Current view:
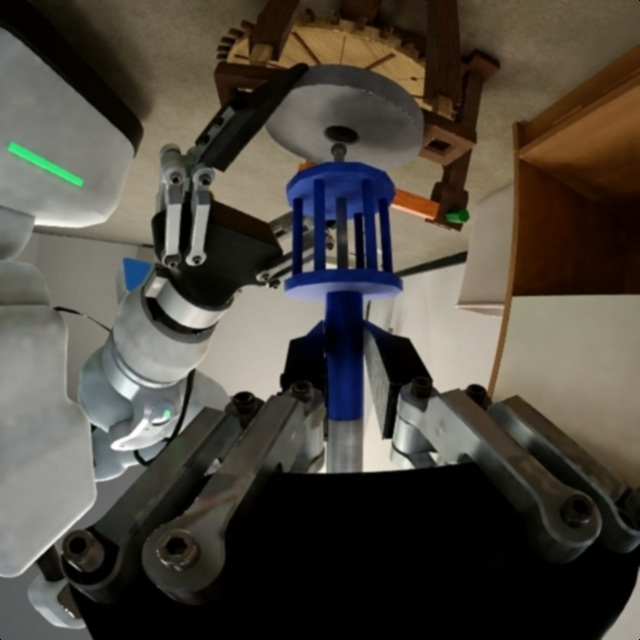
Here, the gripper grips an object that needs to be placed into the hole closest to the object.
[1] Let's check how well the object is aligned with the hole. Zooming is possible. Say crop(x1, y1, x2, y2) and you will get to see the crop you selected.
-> crop(290, 100, 390, 200)
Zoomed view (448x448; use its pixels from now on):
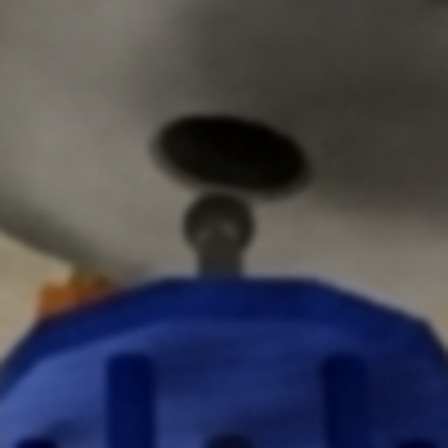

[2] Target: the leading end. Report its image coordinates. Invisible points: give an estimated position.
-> (217,198)

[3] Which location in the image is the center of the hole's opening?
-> (230,160)

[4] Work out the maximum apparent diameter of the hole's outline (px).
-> 156 px

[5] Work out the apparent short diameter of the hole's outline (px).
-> 77 px

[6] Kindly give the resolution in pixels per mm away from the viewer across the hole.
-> 4.5

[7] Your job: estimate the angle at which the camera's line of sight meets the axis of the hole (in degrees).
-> 58.1°

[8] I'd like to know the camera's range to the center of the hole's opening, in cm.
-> 16.5 cm

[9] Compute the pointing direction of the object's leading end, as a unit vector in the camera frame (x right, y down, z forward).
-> [-0.01, -1.00, 0.08]

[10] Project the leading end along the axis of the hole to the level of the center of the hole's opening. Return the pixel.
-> (225,160)

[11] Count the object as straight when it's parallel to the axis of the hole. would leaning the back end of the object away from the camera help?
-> yes

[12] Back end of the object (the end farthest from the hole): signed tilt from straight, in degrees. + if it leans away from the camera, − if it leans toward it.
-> -7.5°
